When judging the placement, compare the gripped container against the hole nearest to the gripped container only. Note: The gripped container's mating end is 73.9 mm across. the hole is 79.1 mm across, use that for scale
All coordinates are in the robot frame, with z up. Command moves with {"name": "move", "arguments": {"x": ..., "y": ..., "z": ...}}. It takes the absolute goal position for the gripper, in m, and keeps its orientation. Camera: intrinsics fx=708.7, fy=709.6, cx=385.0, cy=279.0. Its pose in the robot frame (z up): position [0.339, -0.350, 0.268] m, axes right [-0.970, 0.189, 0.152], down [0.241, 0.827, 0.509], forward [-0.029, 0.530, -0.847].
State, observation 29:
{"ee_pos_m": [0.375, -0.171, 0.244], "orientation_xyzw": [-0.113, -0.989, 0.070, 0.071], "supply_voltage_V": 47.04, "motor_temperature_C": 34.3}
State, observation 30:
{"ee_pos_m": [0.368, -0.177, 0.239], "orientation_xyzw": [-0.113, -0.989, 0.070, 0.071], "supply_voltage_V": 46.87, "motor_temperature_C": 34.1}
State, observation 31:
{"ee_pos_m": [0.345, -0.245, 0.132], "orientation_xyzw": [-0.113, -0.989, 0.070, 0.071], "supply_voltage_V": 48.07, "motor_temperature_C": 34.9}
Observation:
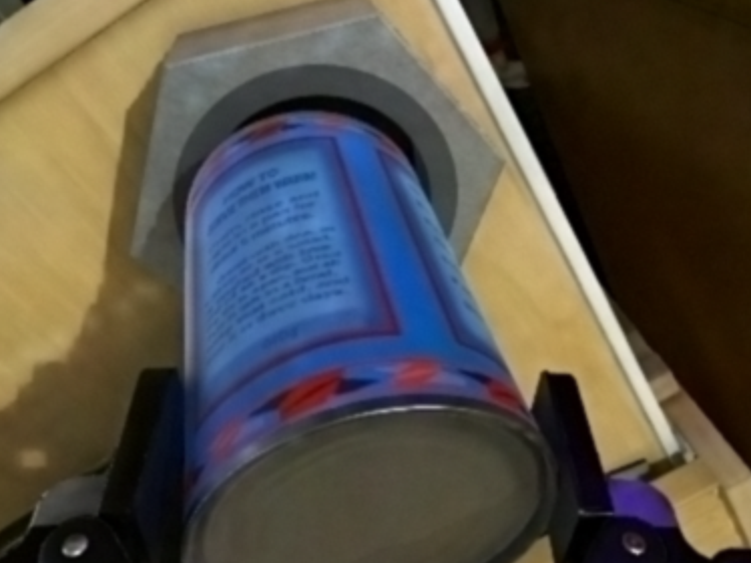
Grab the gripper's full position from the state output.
[0.345, -0.245, 0.132]

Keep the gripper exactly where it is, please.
{"name": "move", "arguments": {"x": 0.345, "y": -0.245, "z": 0.132}}
